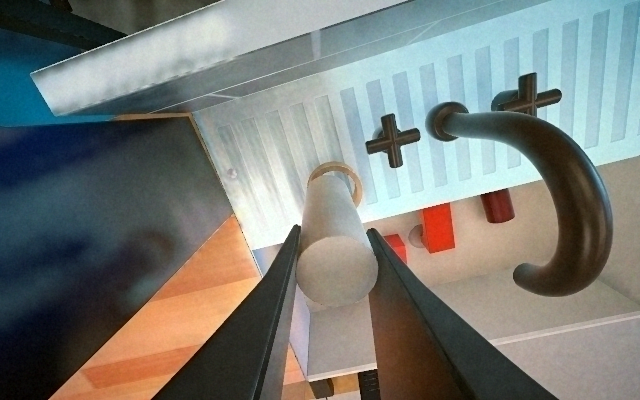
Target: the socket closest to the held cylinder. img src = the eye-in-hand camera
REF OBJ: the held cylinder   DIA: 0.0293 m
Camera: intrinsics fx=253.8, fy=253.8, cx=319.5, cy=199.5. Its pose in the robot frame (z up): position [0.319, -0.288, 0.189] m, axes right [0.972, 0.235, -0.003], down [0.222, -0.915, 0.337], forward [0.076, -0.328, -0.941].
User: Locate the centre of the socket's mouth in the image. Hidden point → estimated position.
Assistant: [334, 193]

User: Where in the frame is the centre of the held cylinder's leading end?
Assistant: [327, 195]

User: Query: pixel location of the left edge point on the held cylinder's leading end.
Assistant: [305, 198]

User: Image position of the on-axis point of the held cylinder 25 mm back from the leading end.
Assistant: [328, 208]

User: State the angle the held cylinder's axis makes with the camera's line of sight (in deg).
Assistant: 18.1

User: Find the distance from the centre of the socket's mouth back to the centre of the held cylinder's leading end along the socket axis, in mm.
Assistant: 10.5

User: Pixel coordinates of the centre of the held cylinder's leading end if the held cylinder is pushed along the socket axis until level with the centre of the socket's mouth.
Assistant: [326, 191]

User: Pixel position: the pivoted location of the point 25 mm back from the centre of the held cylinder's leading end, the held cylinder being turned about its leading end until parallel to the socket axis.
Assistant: [328, 209]

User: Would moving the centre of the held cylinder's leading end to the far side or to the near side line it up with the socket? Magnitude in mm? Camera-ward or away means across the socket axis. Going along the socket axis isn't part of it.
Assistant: 2.3 mm to the far side

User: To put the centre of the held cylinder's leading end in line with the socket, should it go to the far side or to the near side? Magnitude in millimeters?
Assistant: 2.3 mm to the far side

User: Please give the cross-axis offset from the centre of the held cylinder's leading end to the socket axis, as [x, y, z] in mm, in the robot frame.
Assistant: [5.8, -0.2, 0.0]

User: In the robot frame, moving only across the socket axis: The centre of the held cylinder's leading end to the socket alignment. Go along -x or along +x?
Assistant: +x

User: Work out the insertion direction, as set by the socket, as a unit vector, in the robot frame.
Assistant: [0.00, 0.00, -1.00]

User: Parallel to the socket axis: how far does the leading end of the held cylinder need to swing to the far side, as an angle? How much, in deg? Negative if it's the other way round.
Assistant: -0.7
